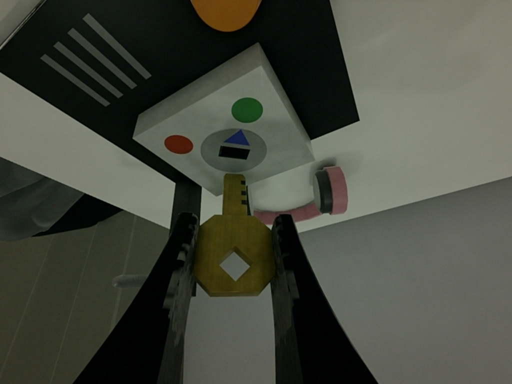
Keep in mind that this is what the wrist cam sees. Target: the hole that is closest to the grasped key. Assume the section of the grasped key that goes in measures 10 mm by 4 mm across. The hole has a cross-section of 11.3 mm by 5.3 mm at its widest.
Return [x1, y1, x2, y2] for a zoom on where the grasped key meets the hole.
[180, 110, 320, 250]
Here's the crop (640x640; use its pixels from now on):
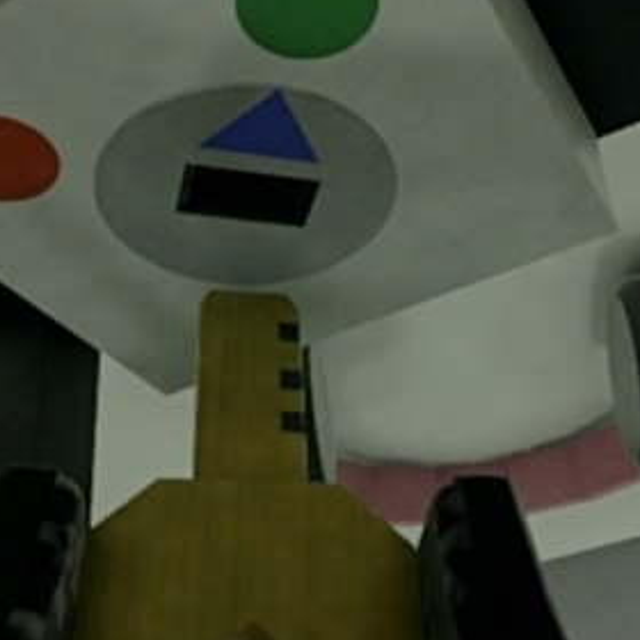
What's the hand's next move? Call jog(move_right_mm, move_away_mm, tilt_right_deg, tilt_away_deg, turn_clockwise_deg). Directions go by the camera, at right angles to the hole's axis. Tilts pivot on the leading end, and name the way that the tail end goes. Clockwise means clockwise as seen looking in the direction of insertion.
jog(0.2, -7.9, 1, 7, 6)
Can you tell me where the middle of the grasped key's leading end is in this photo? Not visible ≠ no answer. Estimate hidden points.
(247, 297)
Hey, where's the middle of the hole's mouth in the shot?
(247, 196)
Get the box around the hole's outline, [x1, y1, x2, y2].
[182, 168, 313, 223]
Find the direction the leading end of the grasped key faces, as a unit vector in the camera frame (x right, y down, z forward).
[-0.06, -0.77, 0.63]
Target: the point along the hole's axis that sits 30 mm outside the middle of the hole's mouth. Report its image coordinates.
(254, 465)
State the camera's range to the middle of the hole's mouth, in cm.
11.5 cm
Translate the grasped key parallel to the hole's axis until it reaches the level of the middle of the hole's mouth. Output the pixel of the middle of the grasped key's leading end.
(246, 246)
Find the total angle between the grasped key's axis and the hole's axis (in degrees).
7°
